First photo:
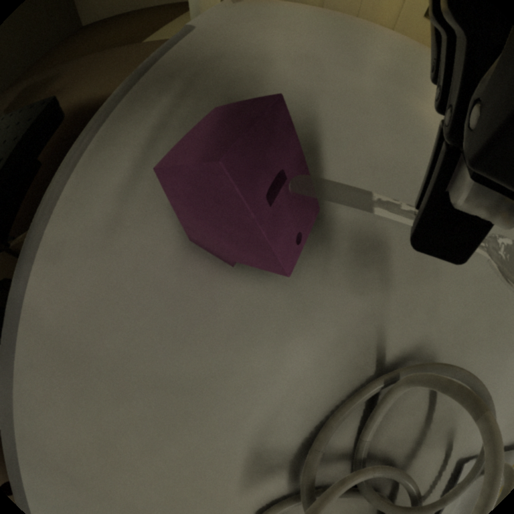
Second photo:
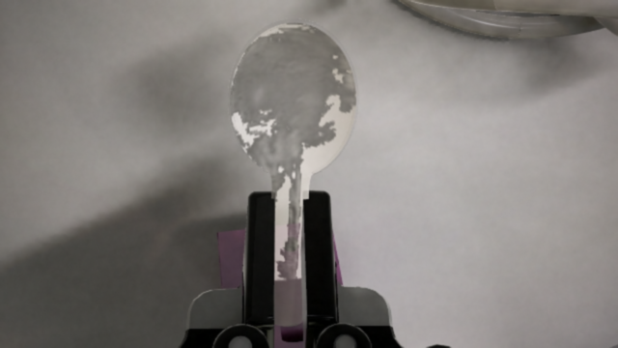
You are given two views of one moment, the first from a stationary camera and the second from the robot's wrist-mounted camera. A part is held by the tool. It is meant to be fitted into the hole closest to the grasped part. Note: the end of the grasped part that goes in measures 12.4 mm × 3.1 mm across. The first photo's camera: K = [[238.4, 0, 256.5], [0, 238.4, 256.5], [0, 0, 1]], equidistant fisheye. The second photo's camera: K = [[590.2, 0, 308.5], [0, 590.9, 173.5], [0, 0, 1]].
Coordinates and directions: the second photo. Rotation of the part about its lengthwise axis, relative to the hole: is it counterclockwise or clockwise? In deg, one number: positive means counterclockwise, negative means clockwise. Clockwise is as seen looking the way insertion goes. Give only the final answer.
-9

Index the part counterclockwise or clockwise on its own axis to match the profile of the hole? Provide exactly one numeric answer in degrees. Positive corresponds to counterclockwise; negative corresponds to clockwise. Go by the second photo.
9

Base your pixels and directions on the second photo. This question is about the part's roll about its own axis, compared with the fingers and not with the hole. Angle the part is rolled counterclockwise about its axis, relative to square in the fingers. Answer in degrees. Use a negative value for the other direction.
-2

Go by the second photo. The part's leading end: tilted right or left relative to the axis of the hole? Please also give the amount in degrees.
0 deg

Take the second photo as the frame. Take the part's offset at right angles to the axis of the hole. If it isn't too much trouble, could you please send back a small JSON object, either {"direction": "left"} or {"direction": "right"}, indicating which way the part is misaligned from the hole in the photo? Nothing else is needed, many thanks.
{"direction": "left"}

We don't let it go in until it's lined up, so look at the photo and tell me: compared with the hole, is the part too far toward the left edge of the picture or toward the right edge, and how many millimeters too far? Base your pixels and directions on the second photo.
Toward the left edge, 6 mm

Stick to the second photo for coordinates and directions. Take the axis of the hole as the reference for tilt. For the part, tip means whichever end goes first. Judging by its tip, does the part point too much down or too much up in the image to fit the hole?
down

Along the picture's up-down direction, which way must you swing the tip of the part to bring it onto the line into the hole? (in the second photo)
Upward

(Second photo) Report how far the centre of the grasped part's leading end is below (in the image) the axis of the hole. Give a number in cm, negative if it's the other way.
-0.2

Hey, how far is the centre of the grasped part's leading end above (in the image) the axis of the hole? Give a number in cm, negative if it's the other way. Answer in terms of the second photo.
0.2
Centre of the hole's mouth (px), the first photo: (276, 186)
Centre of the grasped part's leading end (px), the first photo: (290, 181)
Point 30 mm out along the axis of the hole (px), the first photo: (359, 194)
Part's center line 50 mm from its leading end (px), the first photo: (421, 223)
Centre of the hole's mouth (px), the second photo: (303, 332)
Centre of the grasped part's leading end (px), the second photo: (285, 323)
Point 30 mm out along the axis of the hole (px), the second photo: (308, 306)
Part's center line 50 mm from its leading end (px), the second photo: (289, 237)
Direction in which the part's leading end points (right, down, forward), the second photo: [-0.05, 0.67, 0.74]
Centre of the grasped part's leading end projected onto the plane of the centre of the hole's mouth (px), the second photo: (285, 325)
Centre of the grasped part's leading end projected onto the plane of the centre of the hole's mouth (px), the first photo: (285, 181)
